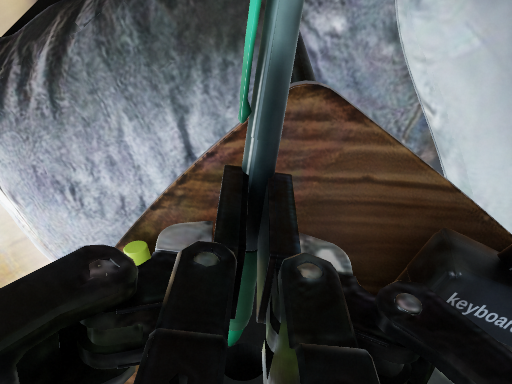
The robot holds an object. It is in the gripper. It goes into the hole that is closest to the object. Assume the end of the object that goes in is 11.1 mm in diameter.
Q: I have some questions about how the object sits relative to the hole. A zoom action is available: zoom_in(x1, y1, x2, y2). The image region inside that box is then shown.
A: zoom_in(150, 264, 270, 384)
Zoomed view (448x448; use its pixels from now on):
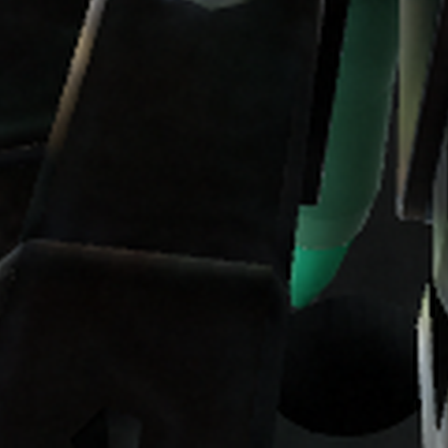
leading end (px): (299, 300)
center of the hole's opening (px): (349, 362)
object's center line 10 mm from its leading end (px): (311, 226)
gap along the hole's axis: 2.4 mm
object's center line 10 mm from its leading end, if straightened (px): (295, 220)
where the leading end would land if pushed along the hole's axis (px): (300, 318)
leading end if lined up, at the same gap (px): (348, 344)
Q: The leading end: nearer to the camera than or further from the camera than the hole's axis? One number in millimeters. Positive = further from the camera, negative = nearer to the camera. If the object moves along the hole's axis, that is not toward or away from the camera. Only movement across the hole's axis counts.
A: 5.8
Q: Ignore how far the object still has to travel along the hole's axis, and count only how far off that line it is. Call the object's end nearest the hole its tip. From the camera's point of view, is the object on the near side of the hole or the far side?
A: The far side.
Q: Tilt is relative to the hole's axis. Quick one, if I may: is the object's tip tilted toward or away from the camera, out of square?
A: Away
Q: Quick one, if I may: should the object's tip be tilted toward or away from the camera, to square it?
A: Toward
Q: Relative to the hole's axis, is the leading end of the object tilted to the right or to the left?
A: left
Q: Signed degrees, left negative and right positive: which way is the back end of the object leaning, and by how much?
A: +8.3°
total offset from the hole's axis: 7.3 mm
